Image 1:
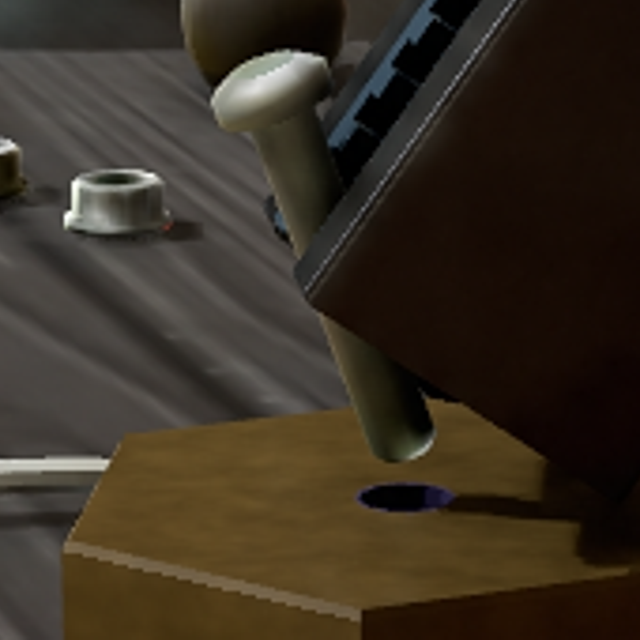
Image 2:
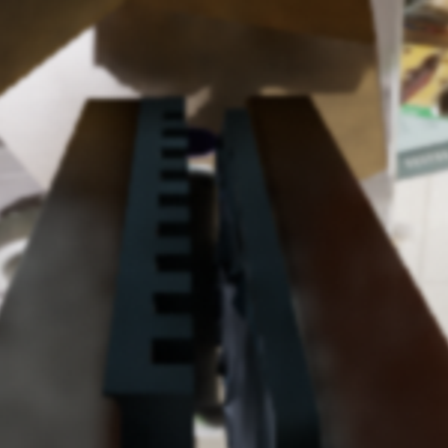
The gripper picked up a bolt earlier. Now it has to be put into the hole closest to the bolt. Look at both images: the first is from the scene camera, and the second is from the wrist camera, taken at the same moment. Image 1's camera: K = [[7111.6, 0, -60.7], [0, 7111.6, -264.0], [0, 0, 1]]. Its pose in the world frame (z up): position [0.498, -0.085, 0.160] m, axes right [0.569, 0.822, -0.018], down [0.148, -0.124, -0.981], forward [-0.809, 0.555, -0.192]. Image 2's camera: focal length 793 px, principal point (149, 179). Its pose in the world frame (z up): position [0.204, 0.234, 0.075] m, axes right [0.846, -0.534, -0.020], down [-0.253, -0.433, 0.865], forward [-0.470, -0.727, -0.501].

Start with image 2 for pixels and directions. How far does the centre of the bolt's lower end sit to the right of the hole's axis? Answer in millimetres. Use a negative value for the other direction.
+0.4

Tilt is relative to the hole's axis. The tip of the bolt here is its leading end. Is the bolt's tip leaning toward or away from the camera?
It's leaning toward the camera.

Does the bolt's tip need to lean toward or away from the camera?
It needs to lean away from the camera.

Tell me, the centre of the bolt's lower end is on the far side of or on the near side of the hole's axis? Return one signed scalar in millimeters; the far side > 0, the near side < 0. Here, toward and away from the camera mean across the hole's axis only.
-0.1
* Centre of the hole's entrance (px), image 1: (405, 497)
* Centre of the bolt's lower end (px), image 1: (407, 452)
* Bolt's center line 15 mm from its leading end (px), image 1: (324, 231)
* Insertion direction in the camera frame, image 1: [0.02, 0.98, 0.19]
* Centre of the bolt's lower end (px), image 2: (196, 167)
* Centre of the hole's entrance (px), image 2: (192, 142)
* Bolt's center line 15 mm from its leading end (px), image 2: (197, 315)
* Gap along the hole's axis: 3.0 mm
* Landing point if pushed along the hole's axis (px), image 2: (196, 142)
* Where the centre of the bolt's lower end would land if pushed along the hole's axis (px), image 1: (407, 499)

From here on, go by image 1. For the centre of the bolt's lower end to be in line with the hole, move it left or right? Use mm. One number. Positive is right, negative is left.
-0.2
